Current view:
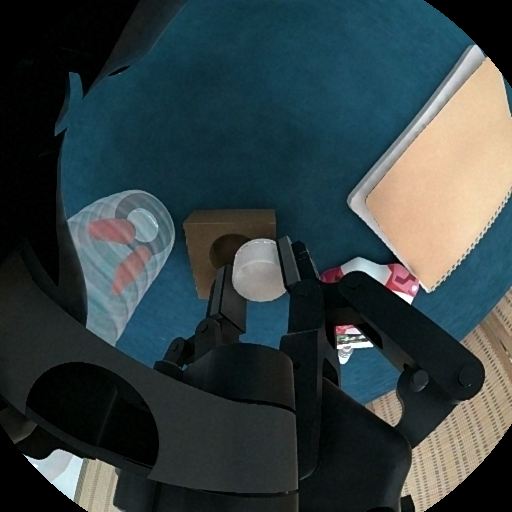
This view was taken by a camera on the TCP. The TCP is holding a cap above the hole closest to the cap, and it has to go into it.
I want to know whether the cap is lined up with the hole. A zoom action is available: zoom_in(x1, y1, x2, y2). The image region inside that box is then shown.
zoom_in(150, 170, 350, 370)
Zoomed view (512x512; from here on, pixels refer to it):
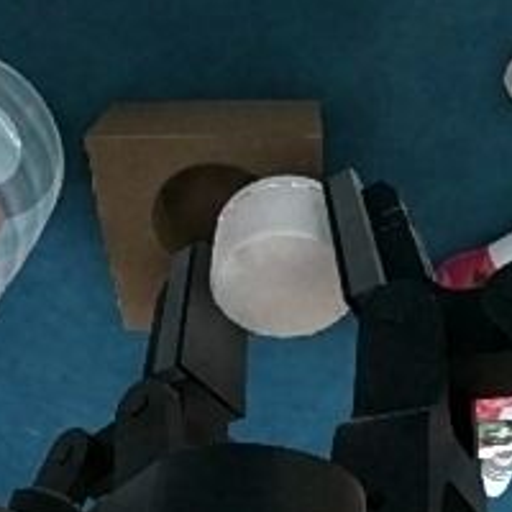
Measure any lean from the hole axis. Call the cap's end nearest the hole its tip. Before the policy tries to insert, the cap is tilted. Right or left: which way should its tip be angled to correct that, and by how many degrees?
Right, 4 degrees
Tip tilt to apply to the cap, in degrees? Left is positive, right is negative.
-4°
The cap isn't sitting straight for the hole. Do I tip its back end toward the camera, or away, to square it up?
Toward
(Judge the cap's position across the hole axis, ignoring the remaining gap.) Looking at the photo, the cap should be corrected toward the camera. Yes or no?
No
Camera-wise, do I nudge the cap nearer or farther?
farther
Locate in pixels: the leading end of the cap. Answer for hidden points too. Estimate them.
[284, 231]
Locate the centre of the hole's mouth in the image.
[216, 222]
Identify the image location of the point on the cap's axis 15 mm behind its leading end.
[286, 274]
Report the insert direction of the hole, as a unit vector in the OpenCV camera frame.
[0.04, -0.53, 0.85]
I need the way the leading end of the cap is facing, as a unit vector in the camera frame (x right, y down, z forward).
[-0.01, -0.60, 0.80]
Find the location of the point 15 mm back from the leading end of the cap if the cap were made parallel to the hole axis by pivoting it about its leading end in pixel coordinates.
[282, 269]
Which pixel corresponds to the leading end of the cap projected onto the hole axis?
[213, 234]
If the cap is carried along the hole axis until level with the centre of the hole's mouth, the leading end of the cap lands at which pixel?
[284, 219]
